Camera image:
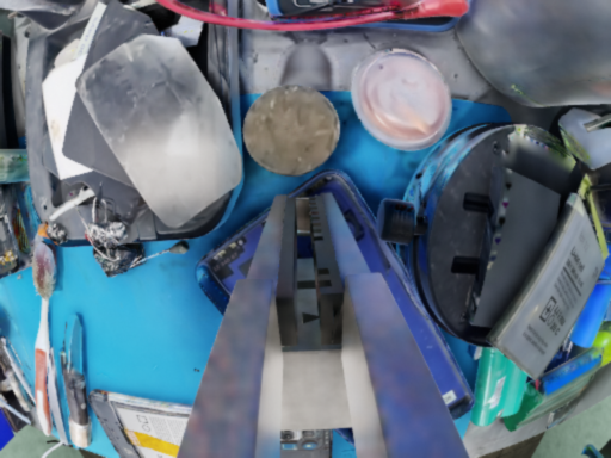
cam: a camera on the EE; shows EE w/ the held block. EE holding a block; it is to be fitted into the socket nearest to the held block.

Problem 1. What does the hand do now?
Roll the block 6.5 degrees counterclockwise, as seen from its rear end. Then push it straight in.
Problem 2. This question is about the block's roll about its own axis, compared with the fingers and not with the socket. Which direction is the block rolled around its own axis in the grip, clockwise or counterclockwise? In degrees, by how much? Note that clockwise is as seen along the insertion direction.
Can't tell exactly from this view: somewhere between 19.0 degrees clockwise and 11.0 degrees counterclockwise. I'd look again from closer, or from another side.
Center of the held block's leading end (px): [305, 235]
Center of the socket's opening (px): [307, 284]
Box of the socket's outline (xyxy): [292, 280, 323, 289]
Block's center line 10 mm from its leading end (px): [304, 205]
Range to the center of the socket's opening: 10.6 cm
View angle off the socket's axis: 68.4 degrees
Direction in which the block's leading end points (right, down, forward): [0.04, 0.98, 0.18]
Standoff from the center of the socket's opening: 17.3 mm
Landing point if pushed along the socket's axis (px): [307, 283]
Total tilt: 0.7 degrees
